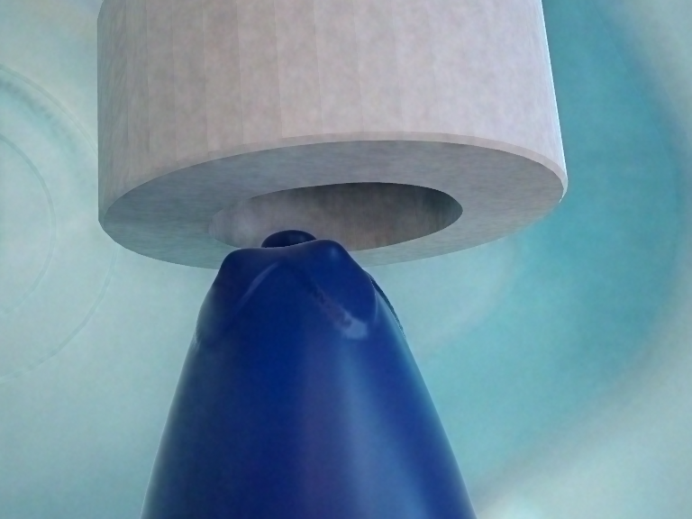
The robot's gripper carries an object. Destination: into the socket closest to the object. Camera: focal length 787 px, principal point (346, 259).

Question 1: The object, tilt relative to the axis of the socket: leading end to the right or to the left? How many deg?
0°
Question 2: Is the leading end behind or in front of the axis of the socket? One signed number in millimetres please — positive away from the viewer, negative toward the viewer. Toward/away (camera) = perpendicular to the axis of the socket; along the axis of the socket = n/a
+3.6
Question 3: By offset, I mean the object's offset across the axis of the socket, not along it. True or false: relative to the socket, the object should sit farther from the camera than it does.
False
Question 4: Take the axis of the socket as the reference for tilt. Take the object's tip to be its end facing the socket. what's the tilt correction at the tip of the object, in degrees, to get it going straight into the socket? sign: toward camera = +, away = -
+14°
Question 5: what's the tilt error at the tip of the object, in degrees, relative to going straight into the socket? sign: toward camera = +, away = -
-14°
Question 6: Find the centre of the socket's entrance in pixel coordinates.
(335, 223)
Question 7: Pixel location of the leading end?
(289, 238)
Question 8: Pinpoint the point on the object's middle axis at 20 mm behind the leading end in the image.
(299, 399)
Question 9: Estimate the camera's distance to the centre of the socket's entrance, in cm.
9.1 cm
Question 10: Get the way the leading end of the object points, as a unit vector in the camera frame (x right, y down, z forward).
[-0.09, -0.89, 0.45]
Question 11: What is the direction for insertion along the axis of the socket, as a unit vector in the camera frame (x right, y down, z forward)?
[-0.08, -0.97, 0.22]
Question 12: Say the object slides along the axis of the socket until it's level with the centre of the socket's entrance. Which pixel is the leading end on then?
(289, 234)
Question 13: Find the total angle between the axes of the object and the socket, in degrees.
14
